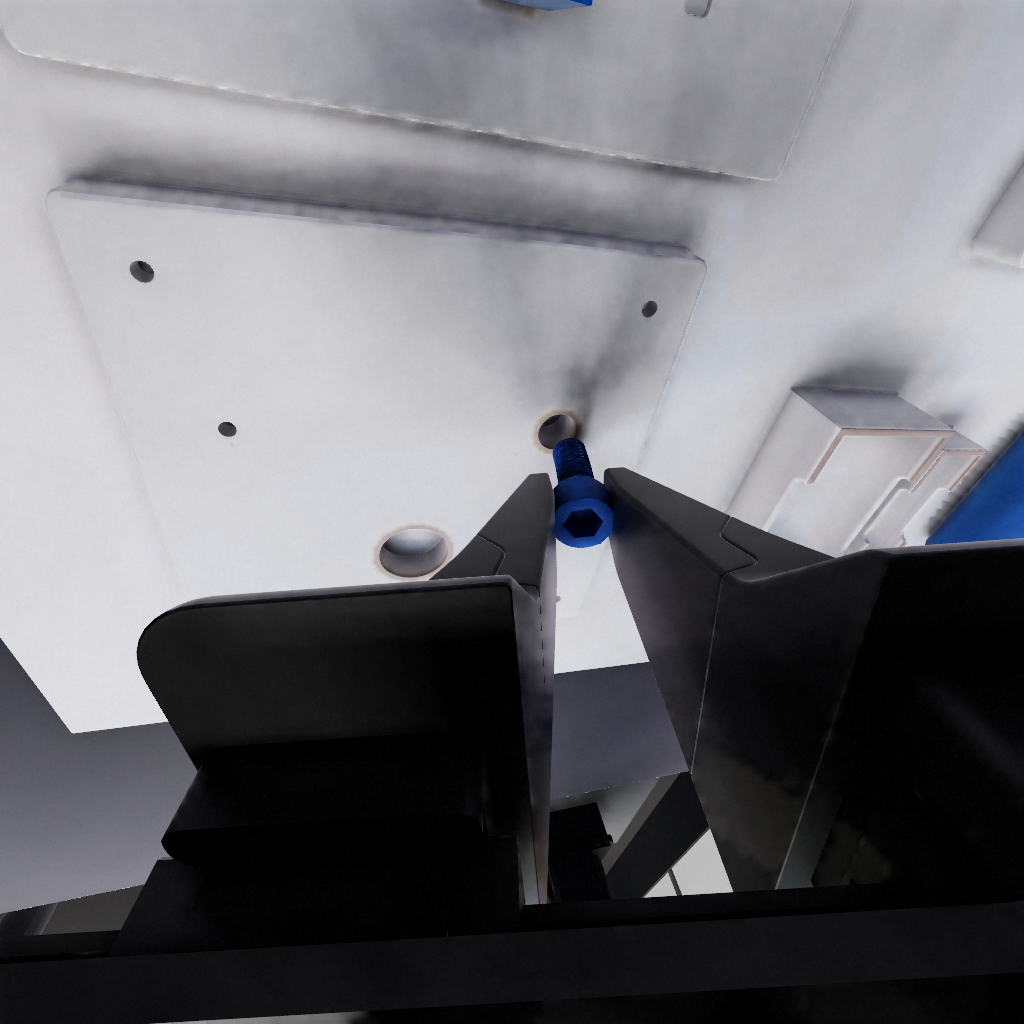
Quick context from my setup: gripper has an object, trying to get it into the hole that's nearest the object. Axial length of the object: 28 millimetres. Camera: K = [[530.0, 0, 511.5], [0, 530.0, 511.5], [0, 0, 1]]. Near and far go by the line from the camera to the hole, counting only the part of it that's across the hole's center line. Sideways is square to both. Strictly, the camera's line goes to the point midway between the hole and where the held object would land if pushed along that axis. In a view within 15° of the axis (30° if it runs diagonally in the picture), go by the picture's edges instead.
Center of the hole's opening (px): (556, 432)
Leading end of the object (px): (569, 451)
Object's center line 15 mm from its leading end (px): (576, 486)
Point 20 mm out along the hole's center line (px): (585, 485)
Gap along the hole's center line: 2 mm
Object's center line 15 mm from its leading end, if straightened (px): (590, 491)
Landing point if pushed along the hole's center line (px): (566, 446)

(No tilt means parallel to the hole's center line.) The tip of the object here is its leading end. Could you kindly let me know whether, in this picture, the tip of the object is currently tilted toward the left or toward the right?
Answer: The tip is tilted toward the right.

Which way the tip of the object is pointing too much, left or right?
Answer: It points too much to the right.

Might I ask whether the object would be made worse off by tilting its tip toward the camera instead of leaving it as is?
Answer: No

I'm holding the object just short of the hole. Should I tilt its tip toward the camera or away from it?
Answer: Toward the camera.

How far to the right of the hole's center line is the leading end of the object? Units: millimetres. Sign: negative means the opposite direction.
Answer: 0

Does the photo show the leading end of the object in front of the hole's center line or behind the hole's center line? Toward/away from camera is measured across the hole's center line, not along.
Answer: Behind

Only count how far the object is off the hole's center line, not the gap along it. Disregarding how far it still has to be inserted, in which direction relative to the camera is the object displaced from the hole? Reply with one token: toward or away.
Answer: away
